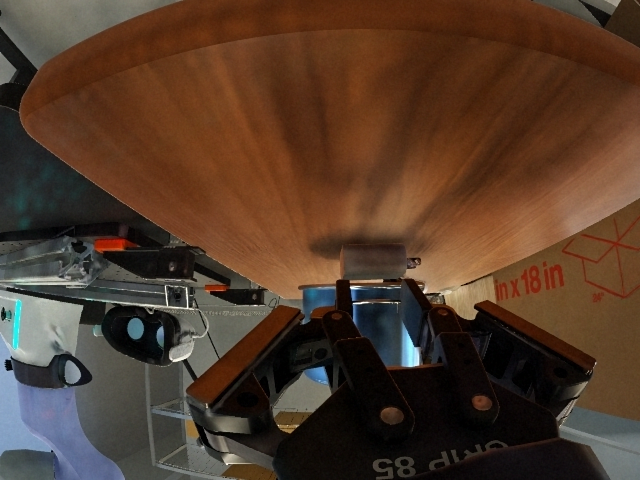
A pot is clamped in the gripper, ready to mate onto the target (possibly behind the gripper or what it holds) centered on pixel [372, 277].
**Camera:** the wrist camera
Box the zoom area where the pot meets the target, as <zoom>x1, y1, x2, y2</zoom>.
<zoom>200, 210, 420, 430</zoom>
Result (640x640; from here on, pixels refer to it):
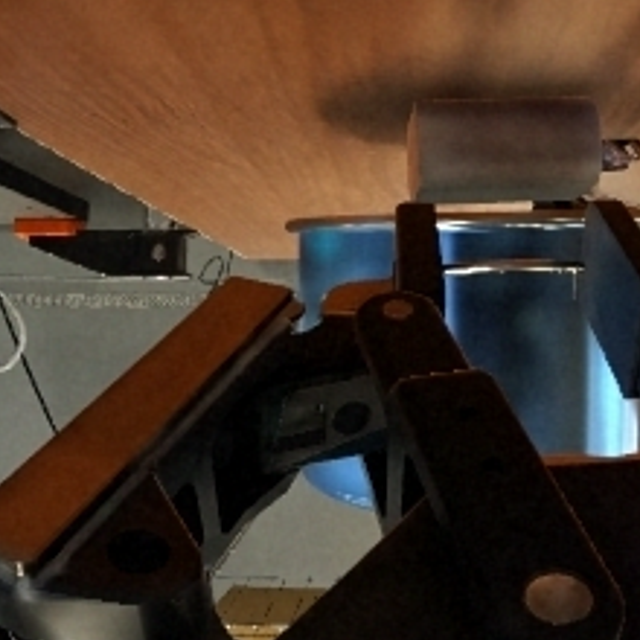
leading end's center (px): (469, 219)
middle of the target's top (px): (501, 196)
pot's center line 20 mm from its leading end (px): (470, 295)
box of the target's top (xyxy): [408, 183, 602, 208]
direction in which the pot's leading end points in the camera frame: [0.00, -0.98, 0.19]
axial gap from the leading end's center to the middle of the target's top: 6 mm
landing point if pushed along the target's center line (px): (468, 197)
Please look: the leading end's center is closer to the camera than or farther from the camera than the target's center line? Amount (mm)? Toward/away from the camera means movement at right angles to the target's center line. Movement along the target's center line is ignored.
Hard to tell from this view: somewhere between 15 mm closer and 5 mm farther. I'd look again from closer, or from another side.
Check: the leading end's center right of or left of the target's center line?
left
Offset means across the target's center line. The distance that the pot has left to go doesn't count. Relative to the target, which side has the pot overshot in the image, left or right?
Left
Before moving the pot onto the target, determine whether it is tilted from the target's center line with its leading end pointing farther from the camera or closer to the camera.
closer
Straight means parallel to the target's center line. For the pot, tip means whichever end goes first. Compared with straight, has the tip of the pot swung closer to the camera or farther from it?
closer
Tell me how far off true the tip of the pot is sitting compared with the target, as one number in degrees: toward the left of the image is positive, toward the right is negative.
-2°
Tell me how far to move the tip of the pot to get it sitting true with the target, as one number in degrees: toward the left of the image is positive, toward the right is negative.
2°
